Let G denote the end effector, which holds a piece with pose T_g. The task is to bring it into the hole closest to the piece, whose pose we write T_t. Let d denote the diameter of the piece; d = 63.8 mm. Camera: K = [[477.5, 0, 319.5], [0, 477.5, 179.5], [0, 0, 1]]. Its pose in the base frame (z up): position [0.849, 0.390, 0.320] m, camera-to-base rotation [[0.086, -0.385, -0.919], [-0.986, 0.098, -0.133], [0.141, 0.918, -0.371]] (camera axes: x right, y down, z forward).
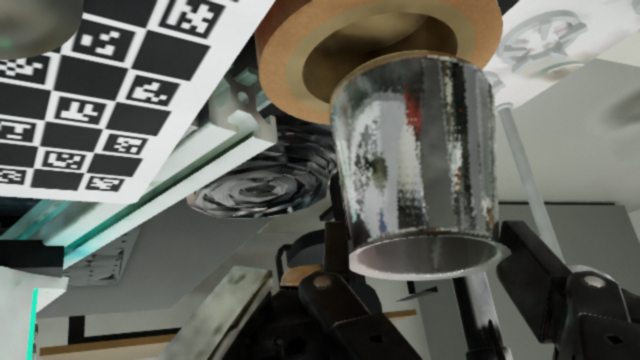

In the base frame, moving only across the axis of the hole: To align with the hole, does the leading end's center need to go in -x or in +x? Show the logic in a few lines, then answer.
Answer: Move right ≈ -8.5 mm, along [0.35, -0.94, 0.00]
Move away from the camera ≈ -0.1 mm, along [-0.94, -0.35, 0.00]
x: -8.5 × 0.35 + -0.1 × -0.94 = -2.9 mm
So: -x
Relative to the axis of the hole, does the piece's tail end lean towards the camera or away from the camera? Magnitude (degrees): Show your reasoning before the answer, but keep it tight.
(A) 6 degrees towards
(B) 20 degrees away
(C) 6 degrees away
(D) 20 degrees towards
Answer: Leading end at (408, 96)
50 mm back along its center line: (417, 212)
If it were straight, that would be at (436, 214)
The difference has a component of 3.7 px towards the camera
At about 0.75 px/mm, that's 3.7 / 0.75 = 4.9 mm
Its tail end leans asin(4.9 / 50) = 6° that way, so its leading end points away from the camera
So: A
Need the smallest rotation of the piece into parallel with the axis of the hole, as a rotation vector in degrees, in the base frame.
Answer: [9, -3, 0]
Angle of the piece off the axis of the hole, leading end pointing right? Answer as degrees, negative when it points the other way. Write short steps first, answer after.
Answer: Leading end at (408, 96)
50 mm back along its center line: (417, 212)
If it were straight, that would be at (436, 214)
The difference has a component of 18.7 px left
At about 2.85 px/mm, that's 18.7 / 2.85 = 6.6 mm
Its tail end leans asin(6.6 / 50) = 8° that way, so its leading end points right
So: 8
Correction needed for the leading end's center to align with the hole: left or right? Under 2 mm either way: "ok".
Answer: Left
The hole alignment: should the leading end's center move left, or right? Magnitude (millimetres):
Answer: 8.5 mm left
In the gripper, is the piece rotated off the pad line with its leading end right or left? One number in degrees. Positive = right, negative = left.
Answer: 0
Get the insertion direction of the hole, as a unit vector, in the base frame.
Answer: [0.00, 0.00, -1.00]
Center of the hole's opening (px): (379, 67)
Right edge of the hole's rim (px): (457, 45)
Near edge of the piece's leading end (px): (399, 48)
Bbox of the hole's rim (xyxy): [302, 12, 457, 107]
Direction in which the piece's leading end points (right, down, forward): [0.01, -0.90, 0.43]
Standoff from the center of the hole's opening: 16.8 mm
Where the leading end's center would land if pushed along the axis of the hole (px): (399, 61)
